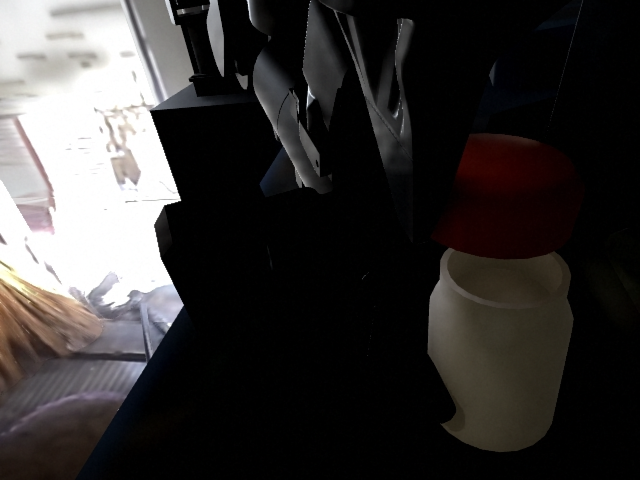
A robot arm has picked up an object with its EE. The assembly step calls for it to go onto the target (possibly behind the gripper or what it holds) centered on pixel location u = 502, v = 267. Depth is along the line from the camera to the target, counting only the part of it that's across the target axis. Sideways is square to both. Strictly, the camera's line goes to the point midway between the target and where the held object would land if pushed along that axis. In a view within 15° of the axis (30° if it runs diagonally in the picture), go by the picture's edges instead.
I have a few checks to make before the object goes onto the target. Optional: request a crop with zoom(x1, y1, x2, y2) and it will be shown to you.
zoom(350, 160, 610, 420)
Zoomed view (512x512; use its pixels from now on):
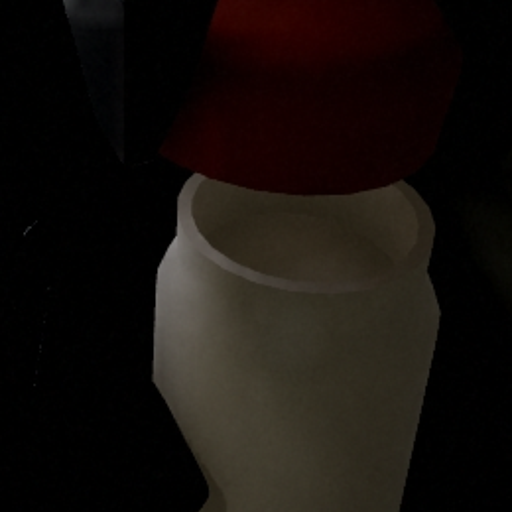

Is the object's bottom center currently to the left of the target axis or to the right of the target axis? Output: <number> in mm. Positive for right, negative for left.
-5

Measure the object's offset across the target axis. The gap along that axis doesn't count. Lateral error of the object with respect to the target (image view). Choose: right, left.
Left

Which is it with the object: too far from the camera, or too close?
Too far from the camera, 5 mm.

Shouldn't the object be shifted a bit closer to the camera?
Yes

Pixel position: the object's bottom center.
[269, 107]

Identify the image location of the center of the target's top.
[300, 210]

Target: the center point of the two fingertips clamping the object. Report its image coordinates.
[271, 110]

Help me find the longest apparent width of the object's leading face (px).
320

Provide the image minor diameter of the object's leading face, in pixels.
149

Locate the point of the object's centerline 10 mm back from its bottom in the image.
[283, 43]

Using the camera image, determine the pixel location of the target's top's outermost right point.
[436, 225]

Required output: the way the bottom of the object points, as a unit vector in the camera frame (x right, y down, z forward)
[0.03, 0.83, 0.56]

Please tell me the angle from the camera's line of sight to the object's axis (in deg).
61

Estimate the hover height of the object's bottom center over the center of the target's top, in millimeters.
14

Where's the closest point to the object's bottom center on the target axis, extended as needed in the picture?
[309, 129]

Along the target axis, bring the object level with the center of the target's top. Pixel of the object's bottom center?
[262, 186]

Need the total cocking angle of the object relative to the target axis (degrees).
6
